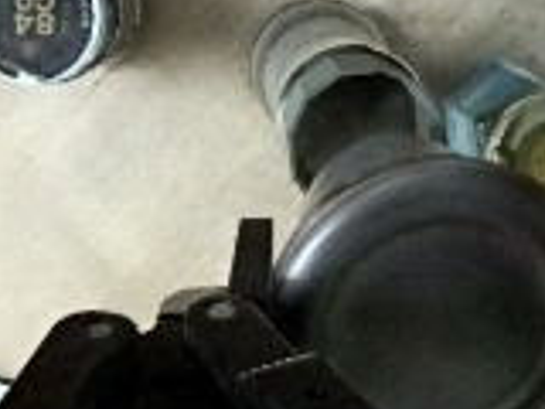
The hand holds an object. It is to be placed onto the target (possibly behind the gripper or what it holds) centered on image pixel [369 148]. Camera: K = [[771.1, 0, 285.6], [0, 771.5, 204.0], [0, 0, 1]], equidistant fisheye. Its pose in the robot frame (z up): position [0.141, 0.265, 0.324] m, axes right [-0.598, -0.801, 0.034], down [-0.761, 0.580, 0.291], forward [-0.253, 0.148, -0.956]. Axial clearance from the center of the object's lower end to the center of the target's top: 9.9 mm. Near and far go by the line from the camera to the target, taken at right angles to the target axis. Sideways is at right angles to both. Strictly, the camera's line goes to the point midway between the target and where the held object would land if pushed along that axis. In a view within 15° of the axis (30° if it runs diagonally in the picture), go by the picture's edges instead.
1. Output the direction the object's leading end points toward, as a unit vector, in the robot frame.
[-0.01, -0.02, -1.00]
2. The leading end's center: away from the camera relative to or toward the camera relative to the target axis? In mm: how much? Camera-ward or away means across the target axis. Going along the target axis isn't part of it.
away, 18.4 mm
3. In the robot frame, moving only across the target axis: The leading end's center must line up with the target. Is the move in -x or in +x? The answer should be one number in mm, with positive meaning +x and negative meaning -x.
17.8
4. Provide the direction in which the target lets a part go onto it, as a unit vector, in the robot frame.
[0.00, 0.00, -1.00]
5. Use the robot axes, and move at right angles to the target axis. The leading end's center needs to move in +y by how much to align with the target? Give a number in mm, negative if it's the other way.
-6.0
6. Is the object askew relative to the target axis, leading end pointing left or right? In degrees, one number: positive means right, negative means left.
1
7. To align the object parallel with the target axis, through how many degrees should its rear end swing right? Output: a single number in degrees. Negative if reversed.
1
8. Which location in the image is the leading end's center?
[395, 225]
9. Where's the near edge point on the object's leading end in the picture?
[348, 144]
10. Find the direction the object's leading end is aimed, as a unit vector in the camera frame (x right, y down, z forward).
[-0.01, -0.30, 0.96]
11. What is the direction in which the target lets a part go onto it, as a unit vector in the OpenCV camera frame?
[-0.03, -0.29, 0.96]
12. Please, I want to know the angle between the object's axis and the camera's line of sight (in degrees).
21°
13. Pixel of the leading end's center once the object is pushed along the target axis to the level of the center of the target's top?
[388, 213]
